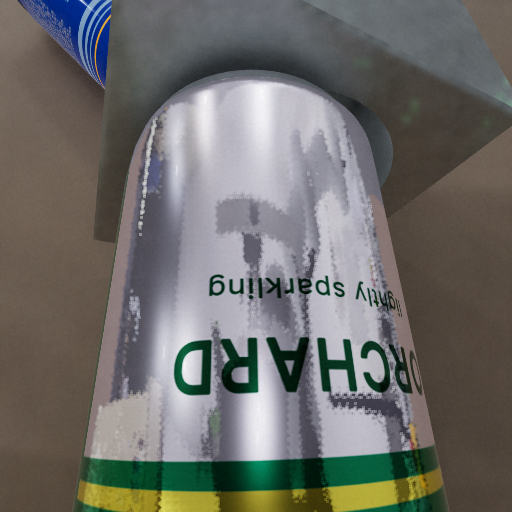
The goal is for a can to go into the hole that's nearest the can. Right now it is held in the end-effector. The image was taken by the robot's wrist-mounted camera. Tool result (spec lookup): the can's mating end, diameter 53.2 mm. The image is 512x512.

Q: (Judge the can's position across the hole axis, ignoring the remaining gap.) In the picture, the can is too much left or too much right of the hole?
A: Too much left

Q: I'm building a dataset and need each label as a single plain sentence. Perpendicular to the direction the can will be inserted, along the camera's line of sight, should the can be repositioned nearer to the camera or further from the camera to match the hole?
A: It should be repositioned further from the camera.

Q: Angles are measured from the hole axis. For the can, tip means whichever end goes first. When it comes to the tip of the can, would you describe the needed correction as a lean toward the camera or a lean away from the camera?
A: Away
